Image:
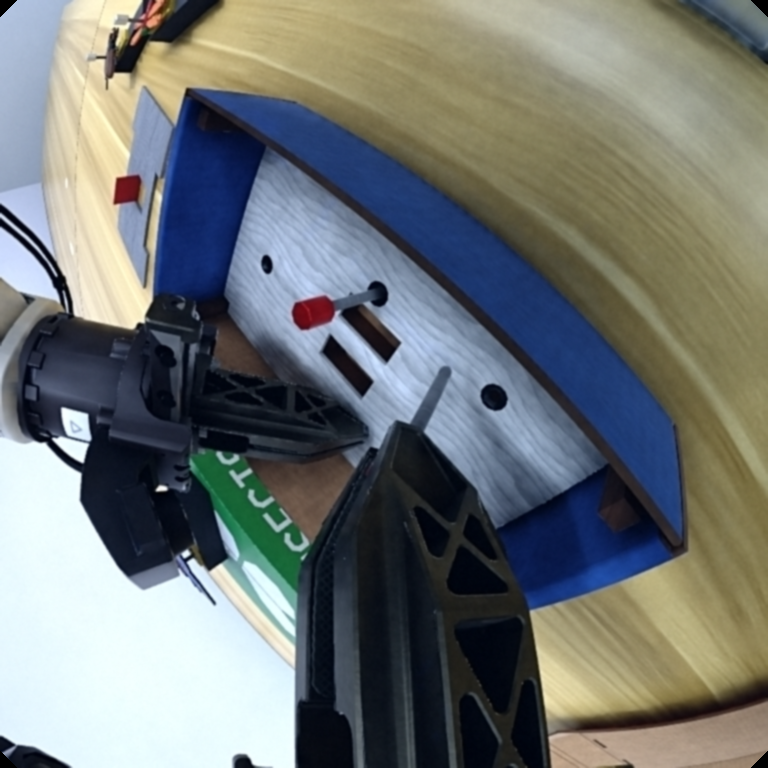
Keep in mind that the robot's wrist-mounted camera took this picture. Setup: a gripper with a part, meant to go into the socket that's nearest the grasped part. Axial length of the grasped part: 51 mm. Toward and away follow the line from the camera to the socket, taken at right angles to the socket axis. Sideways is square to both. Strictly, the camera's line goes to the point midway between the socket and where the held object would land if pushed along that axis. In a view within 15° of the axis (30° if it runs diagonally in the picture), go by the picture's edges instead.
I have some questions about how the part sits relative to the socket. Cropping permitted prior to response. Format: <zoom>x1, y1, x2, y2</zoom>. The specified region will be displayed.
<zoom>370, 260, 540, 430</zoom>
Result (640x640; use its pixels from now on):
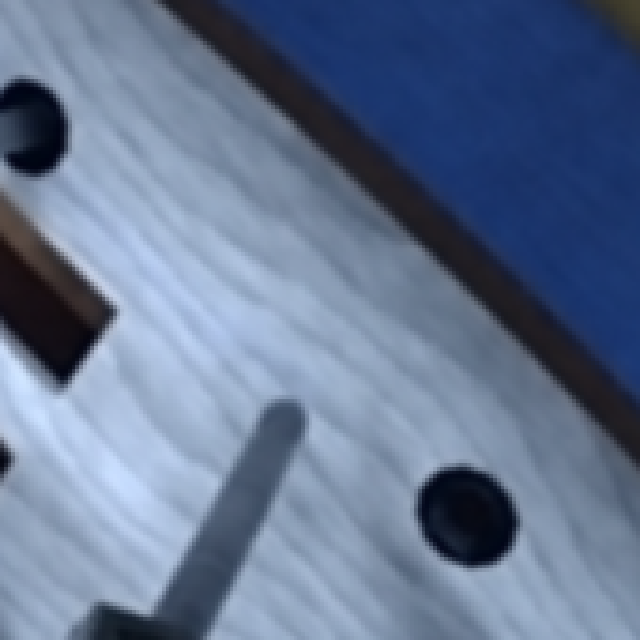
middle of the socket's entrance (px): [466, 517]
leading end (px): [292, 405]
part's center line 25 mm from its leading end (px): [206, 574]
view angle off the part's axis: 30°
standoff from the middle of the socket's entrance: 14 mm
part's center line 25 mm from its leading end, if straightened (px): [121, 524]
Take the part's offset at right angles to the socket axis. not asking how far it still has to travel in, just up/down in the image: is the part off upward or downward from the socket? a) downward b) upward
b
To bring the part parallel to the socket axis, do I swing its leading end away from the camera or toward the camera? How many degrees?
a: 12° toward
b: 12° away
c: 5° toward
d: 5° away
c
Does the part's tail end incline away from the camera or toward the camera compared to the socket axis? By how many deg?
toward, 5°
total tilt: 15°
